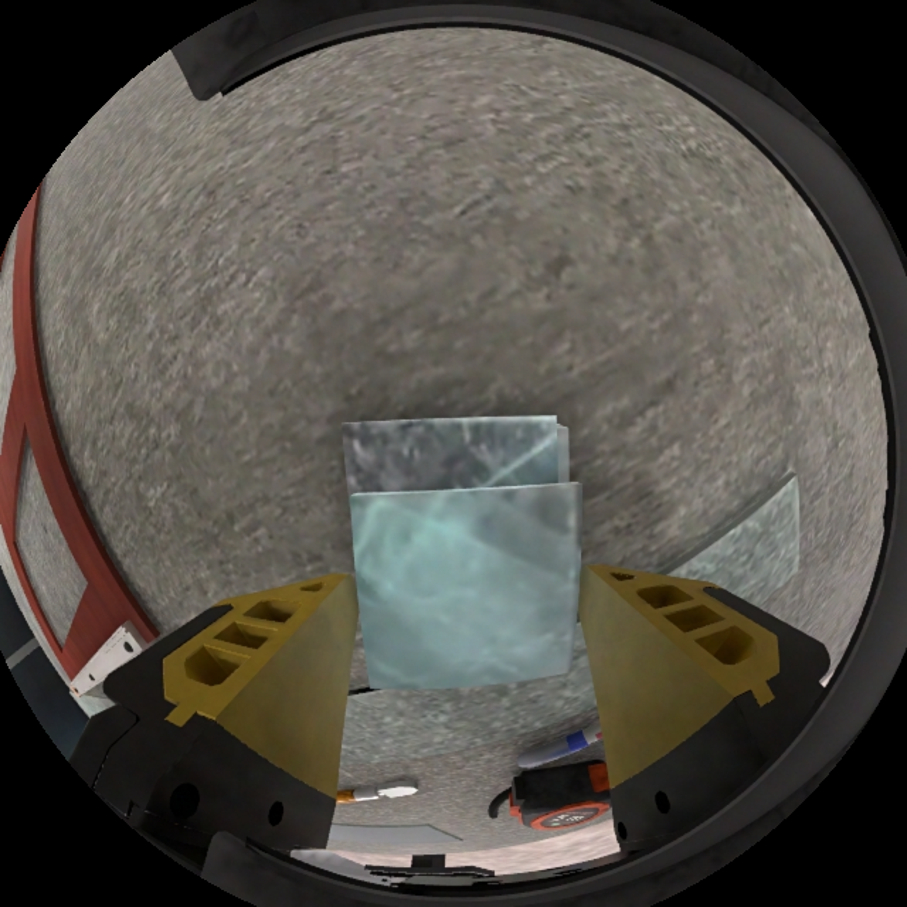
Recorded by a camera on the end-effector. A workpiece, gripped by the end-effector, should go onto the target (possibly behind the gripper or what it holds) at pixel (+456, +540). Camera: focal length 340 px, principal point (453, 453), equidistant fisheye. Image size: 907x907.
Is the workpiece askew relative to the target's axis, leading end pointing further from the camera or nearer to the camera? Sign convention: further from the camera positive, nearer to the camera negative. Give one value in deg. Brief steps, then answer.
If it were straight, the workpiece would be seen about 34° from end-on
It's seen about 24° from end-on
Its back end leans 34 - 24 = 10° nearer to the camera, so its leading end points further from the camera
Answer: 10

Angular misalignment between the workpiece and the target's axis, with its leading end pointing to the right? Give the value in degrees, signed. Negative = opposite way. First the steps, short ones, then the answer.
Leading end at (468, 596)
10 mm back along its center line: (468, 610)
If it were straight, that would be at (468, 615)
The difference has a component of 0.4 px to the right
At about 3.66 px/mm, that's 0.4 / 3.66 = 0.1 mm
Its back end leans asin(0.1 / 10) = 1° that way, so its leading end points to the left
Answer: -1

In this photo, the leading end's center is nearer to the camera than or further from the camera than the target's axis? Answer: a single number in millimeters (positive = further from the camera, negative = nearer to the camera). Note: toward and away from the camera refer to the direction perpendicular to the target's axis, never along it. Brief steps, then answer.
Leading end at (468, 596), target at (456, 540)
Gap along the axis ≈ 8.3 mm
Pushed straight on, it lands at (467, 581)
Its miss has a component of 41.4 px further from the camera
Scale that way ≈ 2.77 px/mm
Offset = 41.4 / 2.77 = 14.9 mm
Answer: 14.9

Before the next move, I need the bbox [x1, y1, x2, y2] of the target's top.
[339, 413, 565, 631]

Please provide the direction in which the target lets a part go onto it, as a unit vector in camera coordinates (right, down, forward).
[0.03, -0.17, 0.98]

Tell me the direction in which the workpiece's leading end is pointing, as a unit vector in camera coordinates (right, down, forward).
[0.02, 0.00, 1.00]
